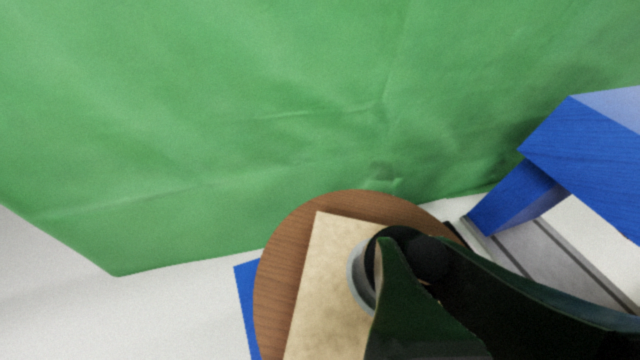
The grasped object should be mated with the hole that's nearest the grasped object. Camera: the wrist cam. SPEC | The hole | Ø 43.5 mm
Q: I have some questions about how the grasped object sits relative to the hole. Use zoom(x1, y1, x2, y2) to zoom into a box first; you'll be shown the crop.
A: zoom(290, 160, 490, 360)
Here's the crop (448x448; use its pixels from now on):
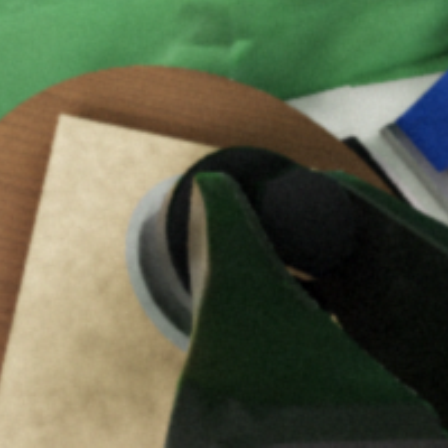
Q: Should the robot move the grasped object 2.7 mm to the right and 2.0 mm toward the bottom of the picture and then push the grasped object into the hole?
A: Not yet. That move goes the wrong way. Tilt the grasped object's tail end 5.2° to the right and 15.1° toward the top of the picture, pivoting on its lower end. Move the grasped object 2.7 mm to the left and 2.0 mm toward the bottom of the picture. Then guide it straight in.
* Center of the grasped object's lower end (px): [237, 242]
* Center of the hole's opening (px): [220, 259]
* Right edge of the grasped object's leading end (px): [319, 245]
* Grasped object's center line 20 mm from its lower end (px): [264, 233]
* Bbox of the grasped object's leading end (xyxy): [155, 160, 320, 336]
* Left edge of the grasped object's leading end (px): [155, 240]
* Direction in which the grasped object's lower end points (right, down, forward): [-0.02, 0.44, 0.90]
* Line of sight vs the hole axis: 28.7°
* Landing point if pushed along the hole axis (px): [228, 252]
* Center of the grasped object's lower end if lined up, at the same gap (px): [228, 250]
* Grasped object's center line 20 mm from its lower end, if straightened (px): [268, 209]
